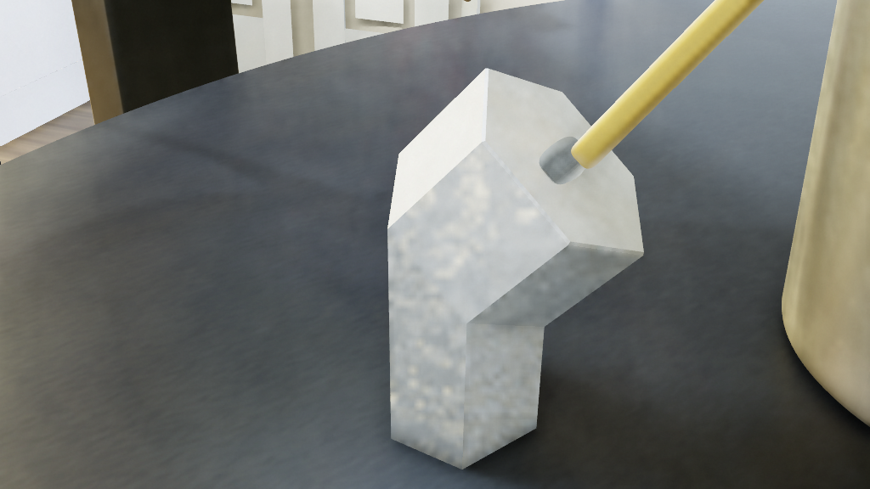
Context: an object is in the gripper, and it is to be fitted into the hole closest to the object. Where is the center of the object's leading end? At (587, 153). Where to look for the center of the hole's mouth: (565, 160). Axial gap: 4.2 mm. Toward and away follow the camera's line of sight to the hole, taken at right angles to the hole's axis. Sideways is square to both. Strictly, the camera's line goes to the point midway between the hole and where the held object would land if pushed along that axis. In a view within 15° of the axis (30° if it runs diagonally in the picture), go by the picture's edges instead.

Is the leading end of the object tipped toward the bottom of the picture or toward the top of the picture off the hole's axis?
down
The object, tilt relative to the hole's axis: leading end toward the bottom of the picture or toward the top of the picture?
down
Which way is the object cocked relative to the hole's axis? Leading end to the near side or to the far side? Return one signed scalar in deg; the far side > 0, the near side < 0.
1
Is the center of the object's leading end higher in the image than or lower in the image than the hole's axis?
lower
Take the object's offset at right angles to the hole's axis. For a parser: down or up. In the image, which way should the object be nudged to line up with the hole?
up
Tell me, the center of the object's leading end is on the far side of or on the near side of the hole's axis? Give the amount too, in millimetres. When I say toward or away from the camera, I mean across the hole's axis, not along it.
far side, 0.6 mm
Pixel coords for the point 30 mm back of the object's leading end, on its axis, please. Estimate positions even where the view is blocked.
(696, 50)
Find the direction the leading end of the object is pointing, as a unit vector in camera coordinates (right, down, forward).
[-0.58, 0.57, 0.58]
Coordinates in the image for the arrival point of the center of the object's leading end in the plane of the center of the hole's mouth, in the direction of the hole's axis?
(572, 165)
